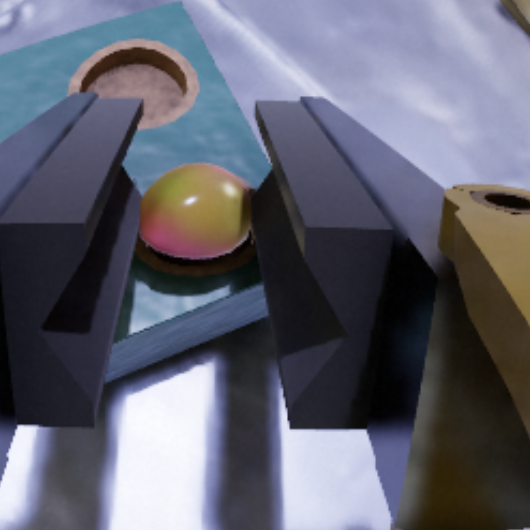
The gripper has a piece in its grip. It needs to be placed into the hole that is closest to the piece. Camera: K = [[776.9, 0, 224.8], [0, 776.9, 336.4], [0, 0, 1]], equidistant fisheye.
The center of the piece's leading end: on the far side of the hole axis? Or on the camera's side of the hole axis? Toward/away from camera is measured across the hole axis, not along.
Camera's side

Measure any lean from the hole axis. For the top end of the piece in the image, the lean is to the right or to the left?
right

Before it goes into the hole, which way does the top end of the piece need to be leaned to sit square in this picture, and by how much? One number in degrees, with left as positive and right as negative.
7.8°

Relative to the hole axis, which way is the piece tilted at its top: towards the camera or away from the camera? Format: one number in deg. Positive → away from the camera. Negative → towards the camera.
5.6

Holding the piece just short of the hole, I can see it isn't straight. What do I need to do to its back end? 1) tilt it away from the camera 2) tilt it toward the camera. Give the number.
2

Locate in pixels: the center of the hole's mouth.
(200, 223)

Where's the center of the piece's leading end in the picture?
(191, 220)

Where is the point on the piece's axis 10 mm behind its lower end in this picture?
(208, 192)

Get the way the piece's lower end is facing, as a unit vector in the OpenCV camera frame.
[-0.30, 0.32, 0.90]

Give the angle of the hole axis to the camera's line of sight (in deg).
25.1

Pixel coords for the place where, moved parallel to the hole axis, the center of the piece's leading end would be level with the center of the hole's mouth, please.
(185, 244)
